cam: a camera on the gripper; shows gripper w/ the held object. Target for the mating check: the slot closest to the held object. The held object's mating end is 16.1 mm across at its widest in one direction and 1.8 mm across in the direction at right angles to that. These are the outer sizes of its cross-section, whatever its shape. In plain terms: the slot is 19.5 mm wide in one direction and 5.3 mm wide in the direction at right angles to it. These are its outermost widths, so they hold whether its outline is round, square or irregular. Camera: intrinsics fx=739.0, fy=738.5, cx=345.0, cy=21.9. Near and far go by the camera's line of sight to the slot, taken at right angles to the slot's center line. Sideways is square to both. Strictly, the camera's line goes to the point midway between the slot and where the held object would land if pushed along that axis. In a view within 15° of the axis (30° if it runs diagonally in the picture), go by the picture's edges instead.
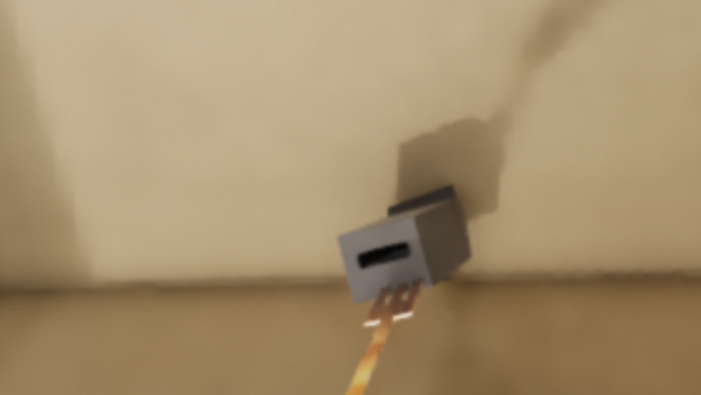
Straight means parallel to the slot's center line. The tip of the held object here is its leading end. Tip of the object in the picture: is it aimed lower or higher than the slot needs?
higher

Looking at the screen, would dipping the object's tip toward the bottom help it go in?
Yes

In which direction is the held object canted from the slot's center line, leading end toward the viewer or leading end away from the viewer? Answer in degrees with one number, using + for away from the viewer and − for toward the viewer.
0.6
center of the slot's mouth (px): [383, 255]
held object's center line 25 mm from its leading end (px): [388, 318]
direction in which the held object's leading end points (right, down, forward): [0.26, -0.08, 0.96]
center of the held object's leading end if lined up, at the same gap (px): [382, 255]
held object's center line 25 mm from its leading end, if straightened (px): [377, 301]
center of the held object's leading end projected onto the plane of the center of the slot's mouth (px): [404, 283]
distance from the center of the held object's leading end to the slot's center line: 12 mm
